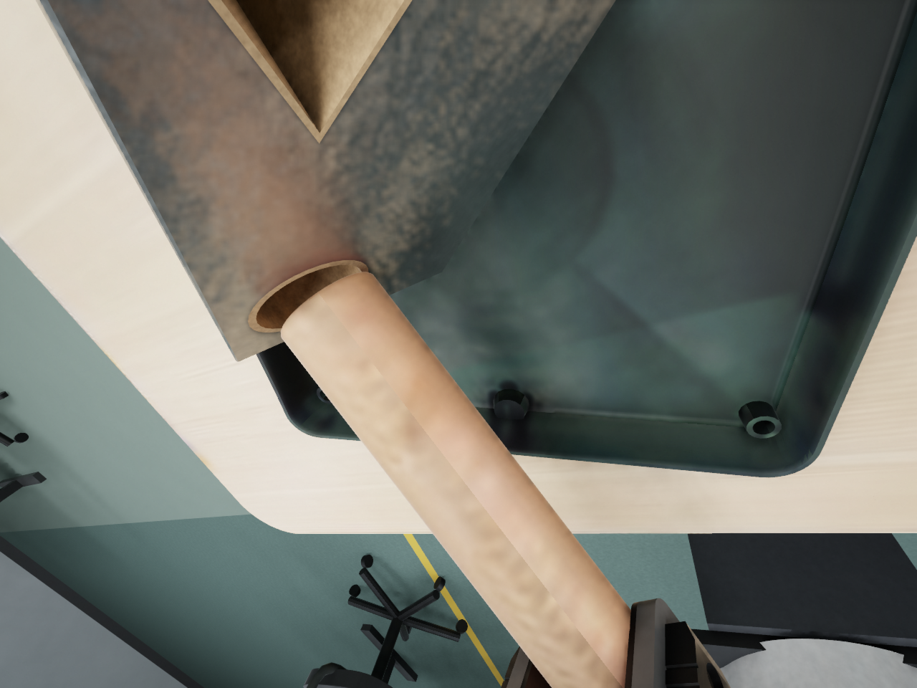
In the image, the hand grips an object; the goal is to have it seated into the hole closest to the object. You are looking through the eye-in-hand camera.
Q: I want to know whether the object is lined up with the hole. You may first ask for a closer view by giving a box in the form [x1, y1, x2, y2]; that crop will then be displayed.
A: [210, 138, 760, 688]
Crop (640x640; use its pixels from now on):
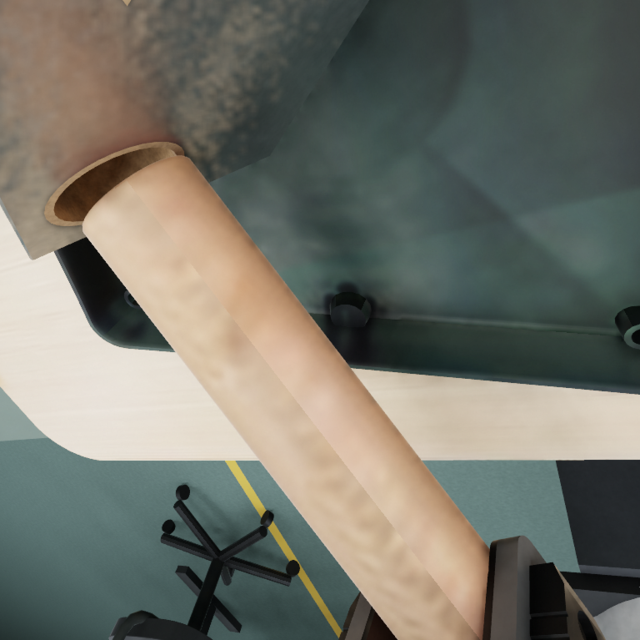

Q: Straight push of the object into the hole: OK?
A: No. Swing the object's back end 7 deg left and 5 deg towards the camera, pivoting on its leading end. Move the object 2.5 mm left. Then push it straight in.

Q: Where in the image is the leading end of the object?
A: (136, 192)

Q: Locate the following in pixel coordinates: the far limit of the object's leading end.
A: (143, 206)

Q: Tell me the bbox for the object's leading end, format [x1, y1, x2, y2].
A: [79, 152, 188, 230]

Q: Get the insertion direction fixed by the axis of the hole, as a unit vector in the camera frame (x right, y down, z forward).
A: [-0.53, -0.84, 0.10]

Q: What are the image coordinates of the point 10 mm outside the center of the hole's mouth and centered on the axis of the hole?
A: (141, 223)

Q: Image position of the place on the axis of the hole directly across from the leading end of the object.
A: (126, 198)
